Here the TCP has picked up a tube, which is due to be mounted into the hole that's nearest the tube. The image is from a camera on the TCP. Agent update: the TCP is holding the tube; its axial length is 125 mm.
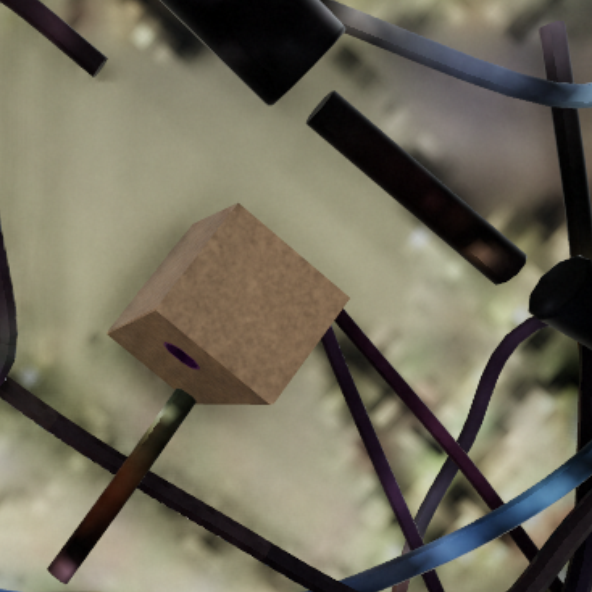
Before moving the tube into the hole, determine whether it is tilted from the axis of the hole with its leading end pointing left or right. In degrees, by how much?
0°
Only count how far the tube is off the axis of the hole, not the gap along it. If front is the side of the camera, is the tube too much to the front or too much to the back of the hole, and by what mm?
Too much to the back, 2.7 mm.
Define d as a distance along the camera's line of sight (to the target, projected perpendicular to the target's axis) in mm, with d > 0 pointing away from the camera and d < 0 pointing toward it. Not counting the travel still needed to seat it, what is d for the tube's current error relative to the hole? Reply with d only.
2.7
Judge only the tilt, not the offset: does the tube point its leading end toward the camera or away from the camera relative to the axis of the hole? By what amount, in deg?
0°
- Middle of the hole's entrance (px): (181, 356)
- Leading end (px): (186, 394)
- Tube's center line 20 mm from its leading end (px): (129, 470)
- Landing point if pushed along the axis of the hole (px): (201, 375)
